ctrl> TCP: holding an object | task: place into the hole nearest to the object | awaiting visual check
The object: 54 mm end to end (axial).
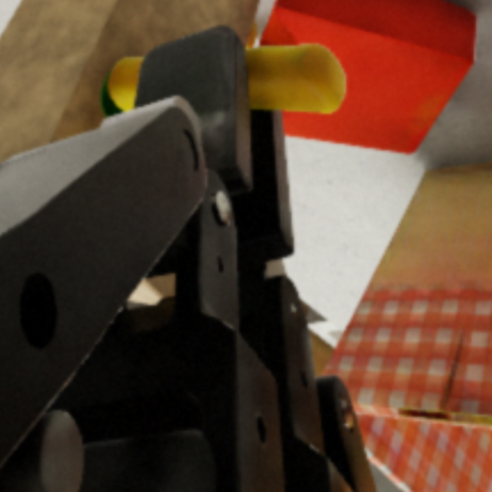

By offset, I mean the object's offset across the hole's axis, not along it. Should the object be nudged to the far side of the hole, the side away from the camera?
Yes
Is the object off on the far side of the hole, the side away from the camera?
No
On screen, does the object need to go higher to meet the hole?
No
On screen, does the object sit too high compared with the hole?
Yes
